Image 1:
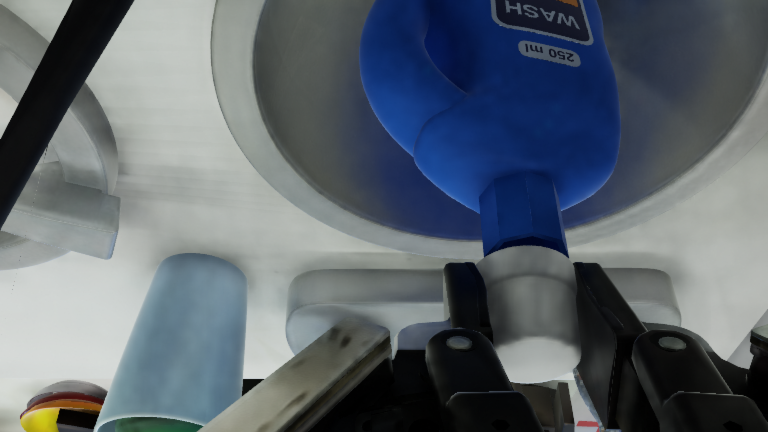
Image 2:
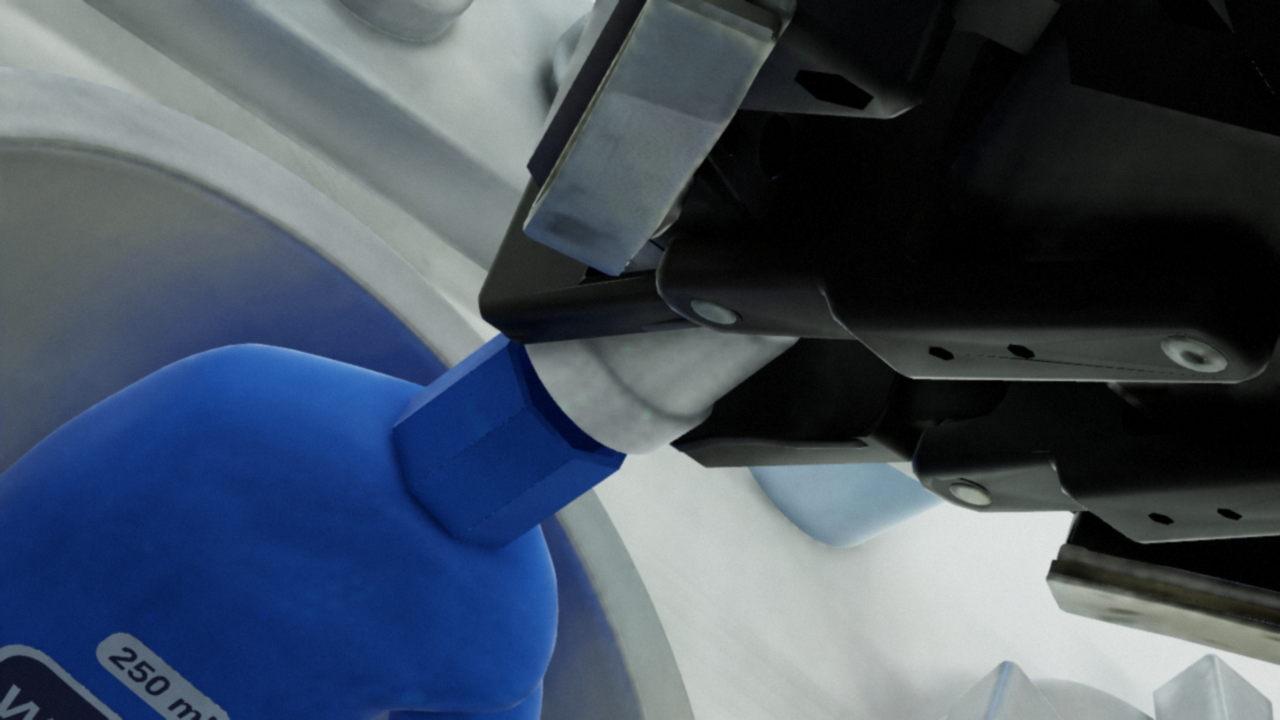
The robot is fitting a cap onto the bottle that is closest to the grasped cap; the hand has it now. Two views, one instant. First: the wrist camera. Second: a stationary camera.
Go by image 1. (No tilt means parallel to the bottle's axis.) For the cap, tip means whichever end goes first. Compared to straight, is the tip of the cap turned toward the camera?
No
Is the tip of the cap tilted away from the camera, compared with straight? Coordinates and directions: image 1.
Yes
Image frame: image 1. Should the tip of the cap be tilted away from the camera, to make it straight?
No
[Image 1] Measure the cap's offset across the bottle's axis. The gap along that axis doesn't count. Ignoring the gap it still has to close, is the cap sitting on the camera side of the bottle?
No
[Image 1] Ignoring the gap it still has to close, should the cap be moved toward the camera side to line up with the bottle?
Yes
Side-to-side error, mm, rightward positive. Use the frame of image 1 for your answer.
-2 mm
